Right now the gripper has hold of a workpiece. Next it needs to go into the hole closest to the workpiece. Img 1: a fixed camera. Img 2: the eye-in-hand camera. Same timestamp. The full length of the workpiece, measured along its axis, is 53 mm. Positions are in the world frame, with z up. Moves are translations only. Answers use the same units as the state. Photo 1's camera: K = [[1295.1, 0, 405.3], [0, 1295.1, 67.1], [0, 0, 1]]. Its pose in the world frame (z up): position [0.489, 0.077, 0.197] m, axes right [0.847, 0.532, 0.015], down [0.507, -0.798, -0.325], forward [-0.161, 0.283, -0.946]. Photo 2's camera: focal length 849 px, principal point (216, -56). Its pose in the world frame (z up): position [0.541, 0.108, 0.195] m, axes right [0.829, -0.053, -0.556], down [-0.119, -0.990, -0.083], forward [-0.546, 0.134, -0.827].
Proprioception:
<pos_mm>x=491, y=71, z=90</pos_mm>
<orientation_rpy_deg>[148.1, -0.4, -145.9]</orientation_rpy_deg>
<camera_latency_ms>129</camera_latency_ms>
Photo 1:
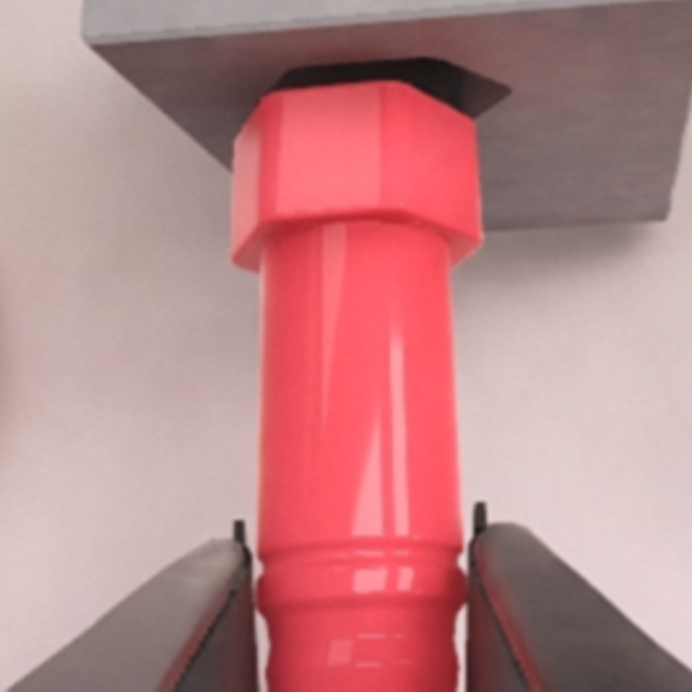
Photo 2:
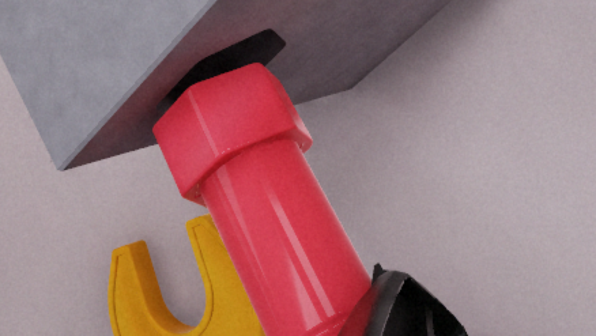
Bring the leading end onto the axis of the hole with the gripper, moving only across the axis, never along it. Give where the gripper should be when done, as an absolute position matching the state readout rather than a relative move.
x=493, y=72, z=88
